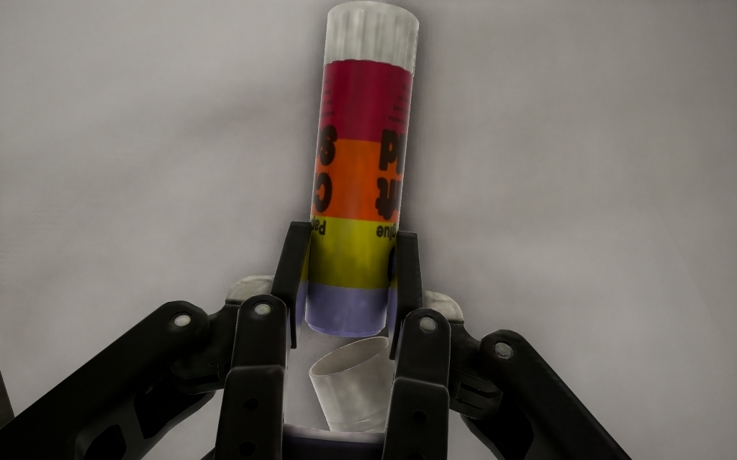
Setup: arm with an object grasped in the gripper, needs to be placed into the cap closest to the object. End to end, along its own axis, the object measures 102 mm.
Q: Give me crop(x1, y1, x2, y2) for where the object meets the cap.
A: crop(50, 0, 470, 420)
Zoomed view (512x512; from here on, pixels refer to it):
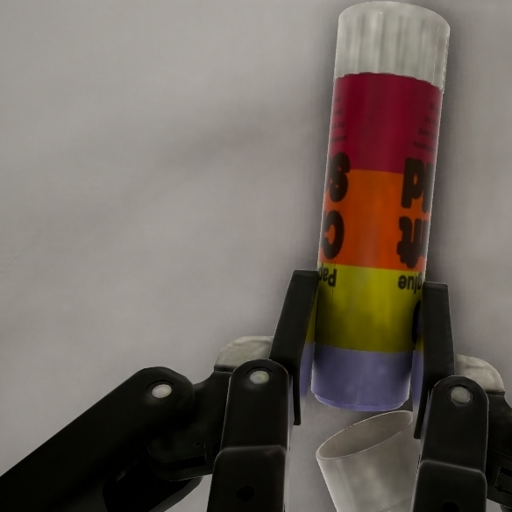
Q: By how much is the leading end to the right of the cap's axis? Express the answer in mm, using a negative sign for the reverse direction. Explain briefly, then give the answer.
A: Leading end at (359, 400), cap at (365, 433)
Gap along the axis ≈ 8.9 mm
Pushed straight in, it lands at (370, 429)
Its miss has a component of 6.4 px to the right
Scale that way ≈ 3.68 px/mm
Offset = 6.4 / 3.68 = 1.7 mm
=> 1.7
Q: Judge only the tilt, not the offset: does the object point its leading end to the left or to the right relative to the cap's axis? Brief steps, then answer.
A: Leading end at (359, 400)
50 mm back along its center line: (376, 217)
If it were straight, that would be at (293, 229)
The difference has a component of 81.0 px to the right
At about 3.7 px/mm, that's 81.0 / 3.7 = 21.9 mm
Its rear end leans asin(21.9 / 50) = 26° that way, so its leading end points to the left
=> left
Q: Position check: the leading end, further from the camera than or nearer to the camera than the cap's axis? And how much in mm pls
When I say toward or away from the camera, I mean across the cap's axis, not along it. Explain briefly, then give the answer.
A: Leading end at (359, 400), cap at (365, 433)
Gap along the axis ≈ 8.9 mm
Pushed straight in, it lands at (370, 429)
Its miss has a component of 1.4 px further from the camera
Scale that way ≈ 0.99 px/mm
Offset = 1.4 / 0.99 = 1.4 mm
=> further, 1.4 mm
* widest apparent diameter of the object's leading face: 89 px
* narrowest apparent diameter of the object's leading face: 22 px
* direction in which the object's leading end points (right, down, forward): [-0.09, 0.99, 0.04]
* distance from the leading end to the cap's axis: 2.2 mm
